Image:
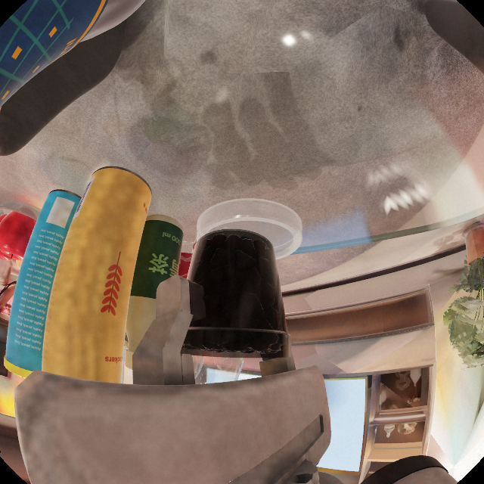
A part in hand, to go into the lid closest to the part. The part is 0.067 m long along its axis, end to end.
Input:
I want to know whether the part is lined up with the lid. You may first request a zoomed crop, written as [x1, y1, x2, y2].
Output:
[150, 180, 380, 410]
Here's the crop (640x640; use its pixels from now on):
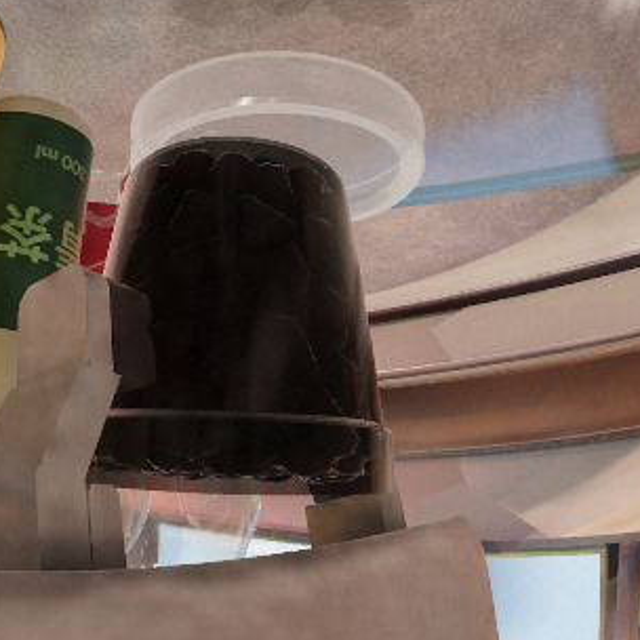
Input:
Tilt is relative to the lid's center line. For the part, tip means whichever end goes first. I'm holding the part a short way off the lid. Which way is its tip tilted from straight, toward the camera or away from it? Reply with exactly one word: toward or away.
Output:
away
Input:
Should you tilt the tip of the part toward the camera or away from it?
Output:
toward
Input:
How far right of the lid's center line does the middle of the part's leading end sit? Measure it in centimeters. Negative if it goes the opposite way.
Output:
-0.96
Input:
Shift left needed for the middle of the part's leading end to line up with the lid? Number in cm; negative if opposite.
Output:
-0.96
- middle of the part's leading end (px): (235, 194)
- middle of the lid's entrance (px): (277, 180)
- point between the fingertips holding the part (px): (217, 332)
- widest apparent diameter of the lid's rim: 255 px
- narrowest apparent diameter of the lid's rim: 112 px
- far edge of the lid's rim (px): (273, 226)
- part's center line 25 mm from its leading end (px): (231, 297)
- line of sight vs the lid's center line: 64.7°
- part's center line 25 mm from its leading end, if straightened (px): (231, 299)
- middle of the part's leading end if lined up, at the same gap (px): (277, 194)
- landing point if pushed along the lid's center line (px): (236, 179)
